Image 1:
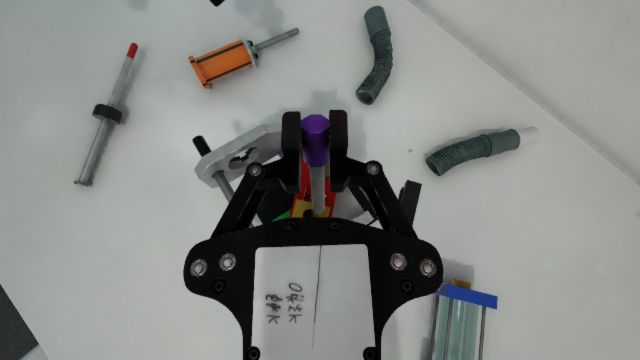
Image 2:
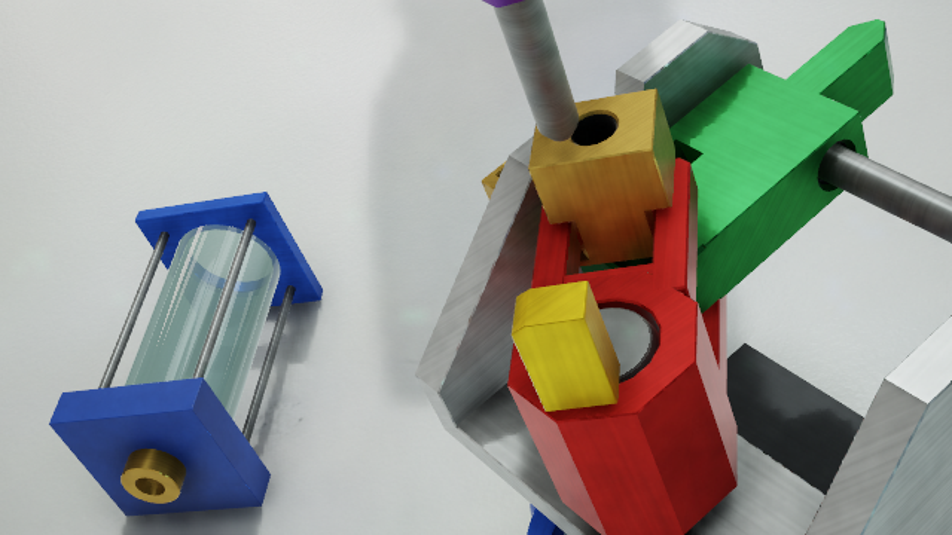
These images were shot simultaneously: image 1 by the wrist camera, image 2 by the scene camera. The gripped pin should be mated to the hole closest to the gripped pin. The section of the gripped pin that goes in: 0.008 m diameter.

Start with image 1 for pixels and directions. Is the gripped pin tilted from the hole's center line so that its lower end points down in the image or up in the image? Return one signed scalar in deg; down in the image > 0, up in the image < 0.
22.0
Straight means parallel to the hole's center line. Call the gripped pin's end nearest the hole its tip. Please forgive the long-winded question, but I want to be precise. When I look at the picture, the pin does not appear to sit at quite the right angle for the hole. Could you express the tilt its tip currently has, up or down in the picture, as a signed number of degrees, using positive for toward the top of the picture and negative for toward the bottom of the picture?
-22.0°
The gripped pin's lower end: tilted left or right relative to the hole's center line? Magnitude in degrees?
Right, 2.7°
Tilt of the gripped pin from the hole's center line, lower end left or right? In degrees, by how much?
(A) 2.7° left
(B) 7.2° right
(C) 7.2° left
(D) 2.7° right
D
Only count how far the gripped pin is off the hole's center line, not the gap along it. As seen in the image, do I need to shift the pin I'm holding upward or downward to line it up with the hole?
downward
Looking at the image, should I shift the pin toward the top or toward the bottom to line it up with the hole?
Shift it toward the bottom of the image.
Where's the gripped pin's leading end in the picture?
(318, 211)
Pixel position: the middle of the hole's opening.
(310, 215)
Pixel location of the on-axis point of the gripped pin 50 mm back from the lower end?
(316, 160)
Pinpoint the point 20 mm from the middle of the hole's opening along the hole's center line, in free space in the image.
(310, 210)
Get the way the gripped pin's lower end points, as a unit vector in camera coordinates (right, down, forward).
[0.02, 0.62, 0.79]
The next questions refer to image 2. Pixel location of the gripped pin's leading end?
(560, 130)
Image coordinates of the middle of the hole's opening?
(592, 127)
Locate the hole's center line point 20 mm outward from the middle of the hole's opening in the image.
(564, 45)
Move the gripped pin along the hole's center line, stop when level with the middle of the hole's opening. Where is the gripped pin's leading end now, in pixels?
(566, 144)
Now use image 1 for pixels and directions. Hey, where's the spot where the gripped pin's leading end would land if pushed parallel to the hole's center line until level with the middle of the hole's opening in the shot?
(318, 212)
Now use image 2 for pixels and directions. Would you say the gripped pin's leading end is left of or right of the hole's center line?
Left
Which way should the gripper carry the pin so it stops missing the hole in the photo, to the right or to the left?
It should carry it to the right.
